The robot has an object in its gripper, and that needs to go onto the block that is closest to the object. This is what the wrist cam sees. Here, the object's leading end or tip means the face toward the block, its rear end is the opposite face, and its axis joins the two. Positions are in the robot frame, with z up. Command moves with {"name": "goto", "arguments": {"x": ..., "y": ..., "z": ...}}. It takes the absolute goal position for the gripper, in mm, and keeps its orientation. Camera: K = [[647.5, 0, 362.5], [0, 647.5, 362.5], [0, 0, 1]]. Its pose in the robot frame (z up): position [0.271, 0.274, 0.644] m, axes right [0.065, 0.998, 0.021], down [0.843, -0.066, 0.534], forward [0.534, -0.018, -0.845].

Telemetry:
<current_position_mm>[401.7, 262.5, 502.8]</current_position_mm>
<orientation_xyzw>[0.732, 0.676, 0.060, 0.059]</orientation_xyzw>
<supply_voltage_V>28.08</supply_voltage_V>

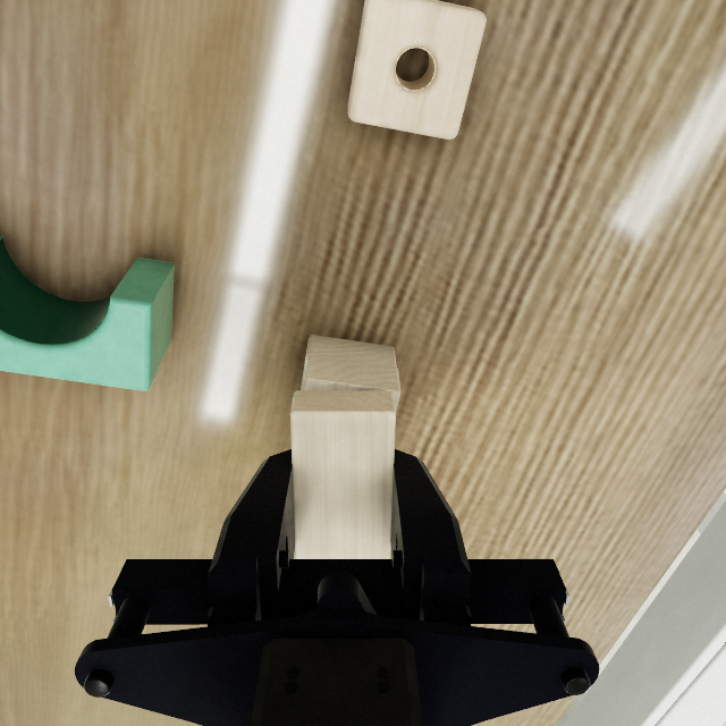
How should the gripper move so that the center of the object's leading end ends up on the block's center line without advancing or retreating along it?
{"name": "goto", "arguments": {"x": 401.3, "y": 260.8, "z": 502.8}}
